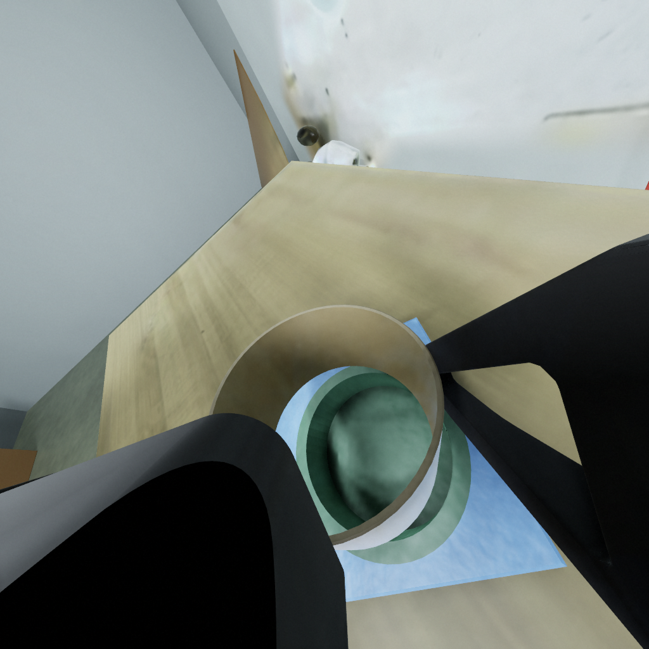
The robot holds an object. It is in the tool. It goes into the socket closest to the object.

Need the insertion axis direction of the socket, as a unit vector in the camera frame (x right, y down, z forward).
[0.45, 0.49, 0.75]
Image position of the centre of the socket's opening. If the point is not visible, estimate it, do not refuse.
[369, 443]
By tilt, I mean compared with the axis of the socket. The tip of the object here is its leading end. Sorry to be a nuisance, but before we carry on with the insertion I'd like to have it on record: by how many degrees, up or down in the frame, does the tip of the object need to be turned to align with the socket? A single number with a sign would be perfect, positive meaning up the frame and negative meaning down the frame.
+13°
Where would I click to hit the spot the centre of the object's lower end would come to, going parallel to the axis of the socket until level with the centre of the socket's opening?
[362, 440]
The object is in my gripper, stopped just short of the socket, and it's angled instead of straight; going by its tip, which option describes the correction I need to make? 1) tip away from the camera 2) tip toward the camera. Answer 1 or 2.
2
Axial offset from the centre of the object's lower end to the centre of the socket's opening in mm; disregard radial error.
25.4 mm
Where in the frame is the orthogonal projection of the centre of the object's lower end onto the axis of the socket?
[353, 437]
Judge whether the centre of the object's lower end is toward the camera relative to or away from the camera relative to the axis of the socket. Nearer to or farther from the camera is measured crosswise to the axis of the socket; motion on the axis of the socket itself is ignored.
away
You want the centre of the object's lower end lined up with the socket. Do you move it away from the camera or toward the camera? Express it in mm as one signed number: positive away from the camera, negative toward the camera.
-4.0
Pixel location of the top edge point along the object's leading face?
[369, 365]
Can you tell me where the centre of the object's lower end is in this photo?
[345, 434]
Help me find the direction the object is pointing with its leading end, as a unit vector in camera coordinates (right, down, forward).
[0.30, 0.67, 0.68]
